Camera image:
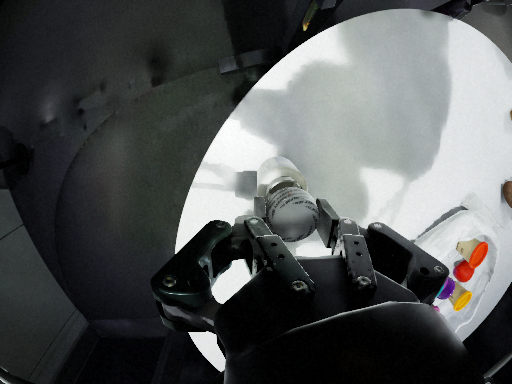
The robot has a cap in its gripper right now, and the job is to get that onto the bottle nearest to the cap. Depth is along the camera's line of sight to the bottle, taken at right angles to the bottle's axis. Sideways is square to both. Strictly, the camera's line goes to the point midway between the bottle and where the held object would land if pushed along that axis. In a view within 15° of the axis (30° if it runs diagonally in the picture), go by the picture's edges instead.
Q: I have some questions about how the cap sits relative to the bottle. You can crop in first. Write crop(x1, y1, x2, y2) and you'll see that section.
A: crop(240, 160, 340, 260)
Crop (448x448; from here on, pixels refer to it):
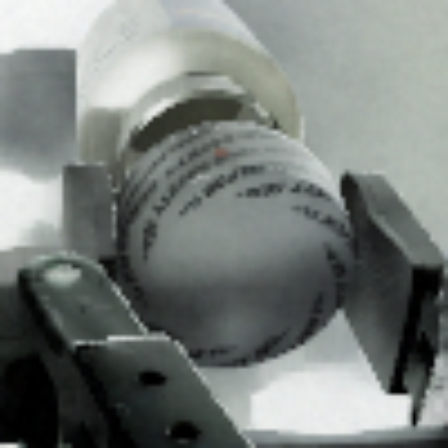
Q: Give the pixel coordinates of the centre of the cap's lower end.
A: [221, 215]
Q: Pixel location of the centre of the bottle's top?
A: [206, 175]
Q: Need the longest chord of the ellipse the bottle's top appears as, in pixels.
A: 178 px
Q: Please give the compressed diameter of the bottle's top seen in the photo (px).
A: 165 px
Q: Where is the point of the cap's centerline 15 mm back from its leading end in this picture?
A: [234, 267]
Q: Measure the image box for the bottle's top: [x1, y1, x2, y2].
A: [116, 89, 293, 257]
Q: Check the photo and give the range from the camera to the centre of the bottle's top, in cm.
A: 18.9 cm
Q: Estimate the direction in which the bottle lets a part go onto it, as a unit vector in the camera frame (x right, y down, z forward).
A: [-0.01, -0.30, 0.95]
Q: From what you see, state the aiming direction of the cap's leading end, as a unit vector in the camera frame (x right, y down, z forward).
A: [-0.01, -0.49, 0.87]
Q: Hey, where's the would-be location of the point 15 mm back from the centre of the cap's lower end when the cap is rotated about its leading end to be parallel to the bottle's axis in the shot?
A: [234, 250]
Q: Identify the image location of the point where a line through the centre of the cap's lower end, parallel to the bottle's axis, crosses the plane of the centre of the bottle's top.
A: [209, 185]
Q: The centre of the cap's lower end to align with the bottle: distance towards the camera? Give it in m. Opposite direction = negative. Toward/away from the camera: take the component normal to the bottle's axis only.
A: +0.0021
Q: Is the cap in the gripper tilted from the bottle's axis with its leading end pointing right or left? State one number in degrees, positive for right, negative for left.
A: +4
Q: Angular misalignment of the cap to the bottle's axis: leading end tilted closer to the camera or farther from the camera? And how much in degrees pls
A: Closer, 11°
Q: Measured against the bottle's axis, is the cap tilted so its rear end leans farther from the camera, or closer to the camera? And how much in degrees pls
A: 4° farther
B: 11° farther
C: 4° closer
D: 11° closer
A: B
